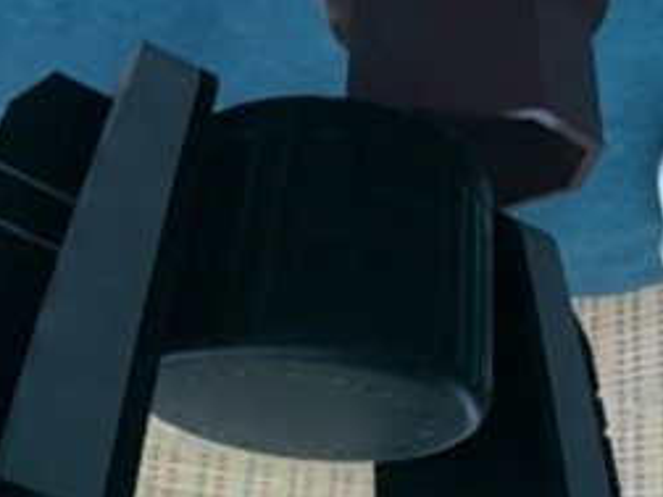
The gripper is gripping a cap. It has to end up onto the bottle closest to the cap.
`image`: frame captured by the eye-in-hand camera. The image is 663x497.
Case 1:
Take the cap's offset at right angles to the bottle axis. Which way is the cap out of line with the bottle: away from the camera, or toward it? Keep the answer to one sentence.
It is out of line toward the camera.
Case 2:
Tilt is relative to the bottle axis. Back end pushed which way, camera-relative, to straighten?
Away from the camera.
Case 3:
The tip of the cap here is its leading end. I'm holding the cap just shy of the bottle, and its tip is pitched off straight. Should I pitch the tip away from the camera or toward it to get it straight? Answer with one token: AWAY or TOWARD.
TOWARD
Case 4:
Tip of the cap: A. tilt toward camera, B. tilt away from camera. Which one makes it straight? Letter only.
A
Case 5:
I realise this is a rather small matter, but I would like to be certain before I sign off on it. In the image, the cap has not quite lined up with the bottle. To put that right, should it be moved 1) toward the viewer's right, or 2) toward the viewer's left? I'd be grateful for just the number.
1
